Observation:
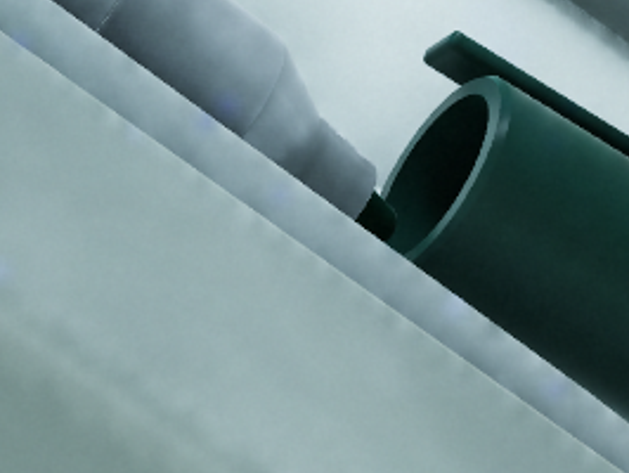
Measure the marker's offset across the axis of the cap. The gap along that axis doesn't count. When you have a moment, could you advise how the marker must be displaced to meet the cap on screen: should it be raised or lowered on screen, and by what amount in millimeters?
Raised, 5.3 mm
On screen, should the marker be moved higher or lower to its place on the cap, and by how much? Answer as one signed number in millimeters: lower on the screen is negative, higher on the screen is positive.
+5.3 mm
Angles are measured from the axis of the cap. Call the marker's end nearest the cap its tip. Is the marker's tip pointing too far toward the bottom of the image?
Yes
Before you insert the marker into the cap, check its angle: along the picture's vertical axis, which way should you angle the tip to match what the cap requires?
Up
